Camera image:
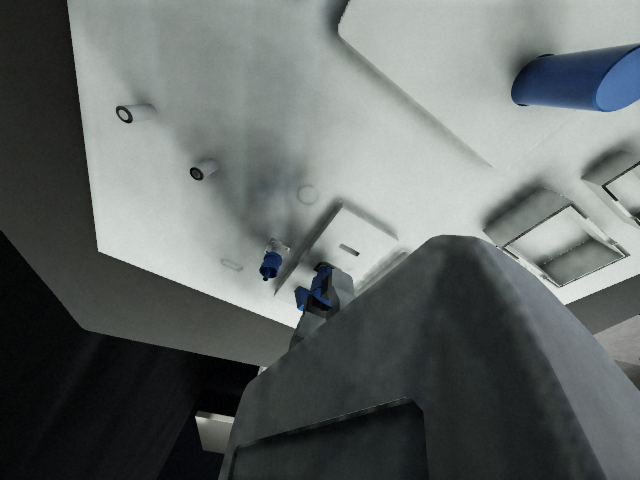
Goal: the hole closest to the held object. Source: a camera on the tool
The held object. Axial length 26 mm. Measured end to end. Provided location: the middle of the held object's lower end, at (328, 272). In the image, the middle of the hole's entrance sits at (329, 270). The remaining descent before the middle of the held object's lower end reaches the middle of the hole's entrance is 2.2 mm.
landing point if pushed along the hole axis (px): (329, 270)
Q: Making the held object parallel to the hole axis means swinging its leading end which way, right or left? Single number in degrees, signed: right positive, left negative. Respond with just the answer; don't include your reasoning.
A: -3
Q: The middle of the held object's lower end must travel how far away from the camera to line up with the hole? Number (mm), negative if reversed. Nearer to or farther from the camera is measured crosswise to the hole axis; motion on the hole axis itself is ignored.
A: 0
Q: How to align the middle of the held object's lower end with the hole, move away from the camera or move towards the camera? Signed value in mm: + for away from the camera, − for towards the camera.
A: 0
